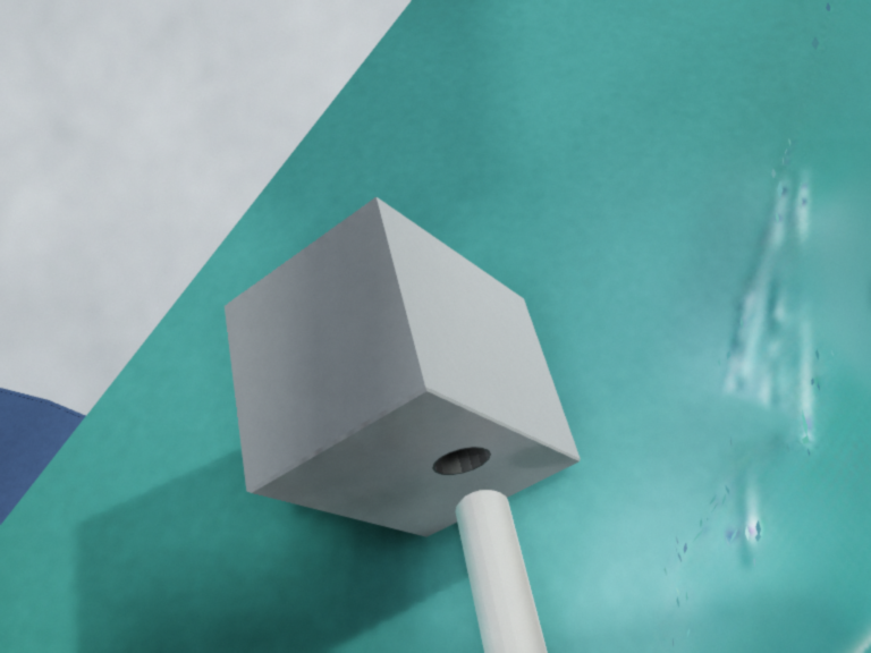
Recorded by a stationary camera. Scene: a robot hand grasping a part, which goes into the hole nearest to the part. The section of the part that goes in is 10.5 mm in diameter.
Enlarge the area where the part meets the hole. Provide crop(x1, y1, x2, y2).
crop(360, 313, 700, 653)
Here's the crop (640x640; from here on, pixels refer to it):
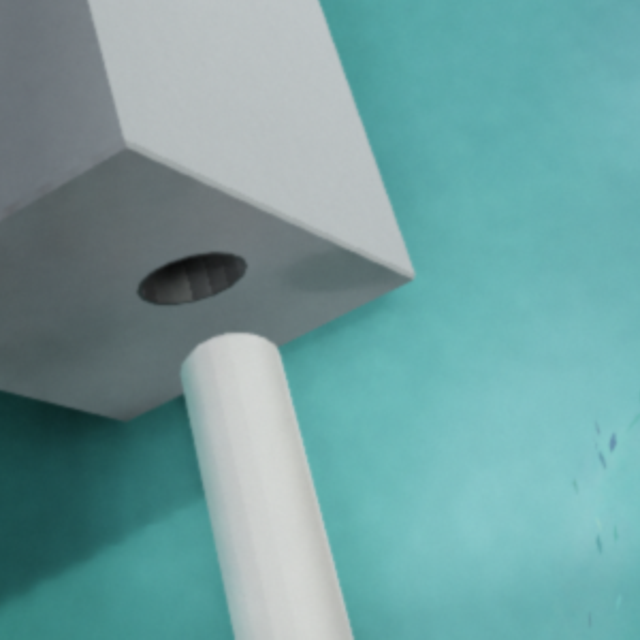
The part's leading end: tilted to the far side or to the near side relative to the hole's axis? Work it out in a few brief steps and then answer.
If it were straight, the part would be seen about 69° from end-on
It's seen about 58° from end-on
Its back end leans 69 - 58 = 11° to the near side, so its leading end points to the far side
Answer: Far side
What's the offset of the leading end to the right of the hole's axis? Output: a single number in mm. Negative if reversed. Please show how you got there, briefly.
Leading end at (228, 356), hole at (192, 279)
Gap along the axis ≈ 9.4 mm
Pushed straight in, it lands at (206, 276)
Its miss has a component of 14.1 px right
Scale that way ≈ 9.25 px/mm
Offset = 14.1 / 9.25 = 1.5 mm
Answer: +1.5
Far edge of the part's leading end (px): (234, 382)
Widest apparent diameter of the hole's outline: 105 px
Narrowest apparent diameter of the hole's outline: 42 px
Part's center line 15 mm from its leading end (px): (257, 484)
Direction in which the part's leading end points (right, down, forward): [-0.16, -0.70, 0.69]
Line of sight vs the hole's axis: 67°
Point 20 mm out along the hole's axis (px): (240, 456)
